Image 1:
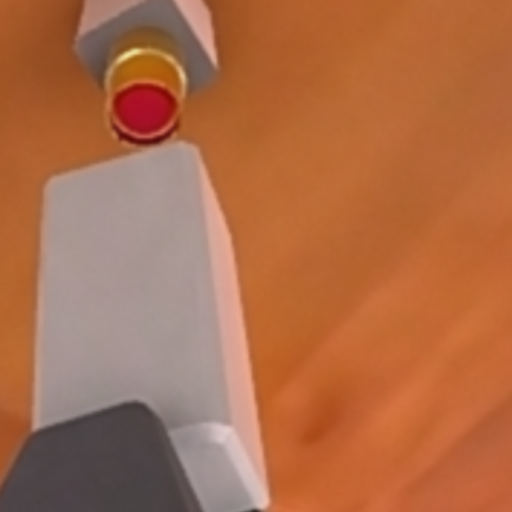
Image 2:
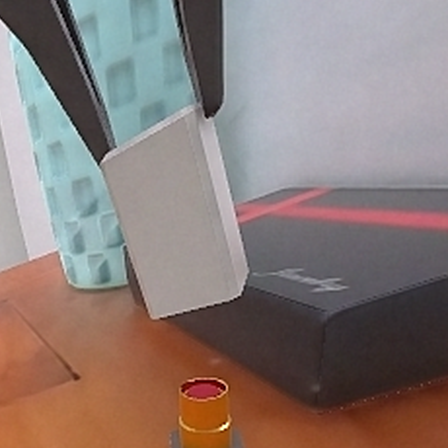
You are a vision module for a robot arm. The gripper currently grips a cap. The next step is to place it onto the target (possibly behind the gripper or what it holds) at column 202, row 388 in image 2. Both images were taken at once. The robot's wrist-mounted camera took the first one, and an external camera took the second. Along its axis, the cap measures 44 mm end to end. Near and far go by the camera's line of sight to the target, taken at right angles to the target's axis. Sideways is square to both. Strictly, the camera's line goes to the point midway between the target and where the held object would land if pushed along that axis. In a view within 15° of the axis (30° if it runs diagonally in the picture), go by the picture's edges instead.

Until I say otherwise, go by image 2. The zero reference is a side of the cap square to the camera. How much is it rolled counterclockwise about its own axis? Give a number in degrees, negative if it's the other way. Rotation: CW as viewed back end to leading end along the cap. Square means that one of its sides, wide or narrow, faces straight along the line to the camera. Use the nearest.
-14

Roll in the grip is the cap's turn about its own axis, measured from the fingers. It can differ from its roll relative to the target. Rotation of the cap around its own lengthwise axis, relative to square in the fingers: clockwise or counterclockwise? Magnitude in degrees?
clockwise, 13°

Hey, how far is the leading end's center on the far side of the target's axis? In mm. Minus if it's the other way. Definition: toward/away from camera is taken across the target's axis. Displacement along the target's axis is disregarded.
0

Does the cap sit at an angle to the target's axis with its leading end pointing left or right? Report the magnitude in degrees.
right, 11°

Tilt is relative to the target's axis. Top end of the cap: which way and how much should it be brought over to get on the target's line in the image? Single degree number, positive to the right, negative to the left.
11°

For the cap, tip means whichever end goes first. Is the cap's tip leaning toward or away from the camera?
It's leaning toward the camera.

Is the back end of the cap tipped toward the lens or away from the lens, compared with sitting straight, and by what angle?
Away from the lens, 3°

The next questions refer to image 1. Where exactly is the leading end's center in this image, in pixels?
(140, 214)

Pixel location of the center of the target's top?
(144, 114)

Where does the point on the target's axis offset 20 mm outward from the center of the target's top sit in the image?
(142, 174)

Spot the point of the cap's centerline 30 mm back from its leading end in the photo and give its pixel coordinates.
(150, 393)

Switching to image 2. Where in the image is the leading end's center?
(198, 294)

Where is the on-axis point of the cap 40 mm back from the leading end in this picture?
(156, 145)

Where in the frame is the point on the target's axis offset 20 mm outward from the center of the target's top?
(200, 330)

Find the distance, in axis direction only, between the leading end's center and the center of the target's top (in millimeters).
31 mm

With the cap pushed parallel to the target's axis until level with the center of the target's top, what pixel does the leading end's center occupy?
(203, 388)

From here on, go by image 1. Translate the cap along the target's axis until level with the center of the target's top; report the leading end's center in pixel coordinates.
(143, 114)
